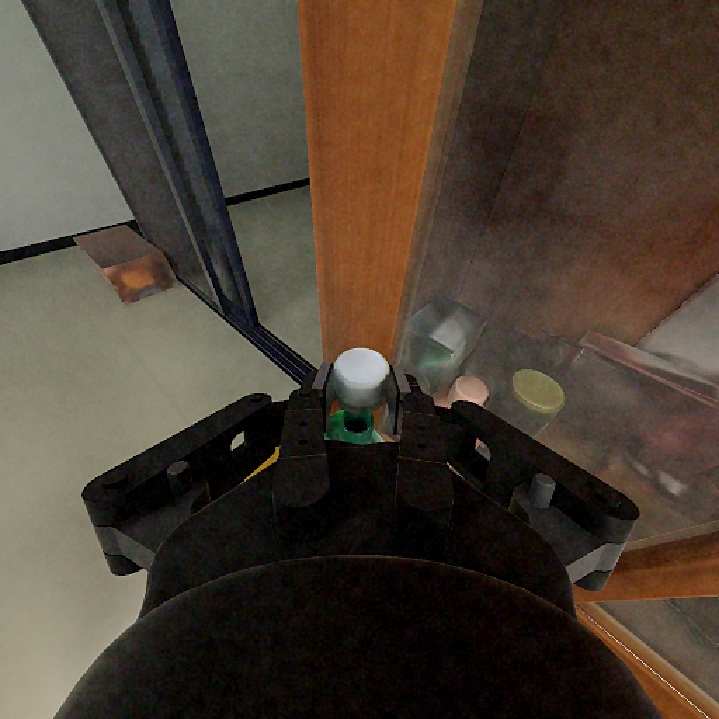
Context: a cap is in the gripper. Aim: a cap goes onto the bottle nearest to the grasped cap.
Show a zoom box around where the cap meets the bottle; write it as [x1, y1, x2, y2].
[300, 310, 450, 460]
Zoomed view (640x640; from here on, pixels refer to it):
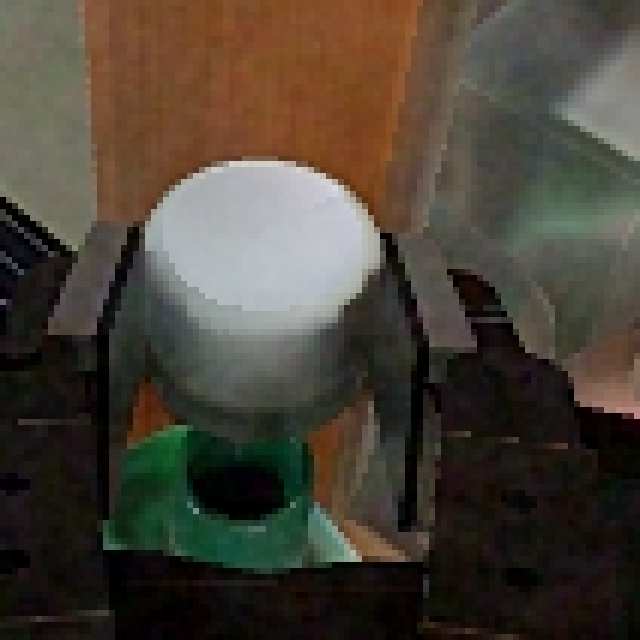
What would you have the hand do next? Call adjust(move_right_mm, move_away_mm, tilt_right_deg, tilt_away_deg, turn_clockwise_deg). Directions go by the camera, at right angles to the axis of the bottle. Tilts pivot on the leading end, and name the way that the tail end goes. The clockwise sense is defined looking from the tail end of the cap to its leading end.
adjust(-0.2, -2.3, 1, -2, 0)
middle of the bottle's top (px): x=244, y=467
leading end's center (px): x=256, y=349
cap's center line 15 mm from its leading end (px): x=260, y=279
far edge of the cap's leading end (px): x=263, y=266
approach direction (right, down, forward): [-0.05, 0.67, 0.74]
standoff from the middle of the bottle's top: 28.4 mm
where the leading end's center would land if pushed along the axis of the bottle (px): x=247, y=454
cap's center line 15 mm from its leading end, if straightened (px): x=262, y=282
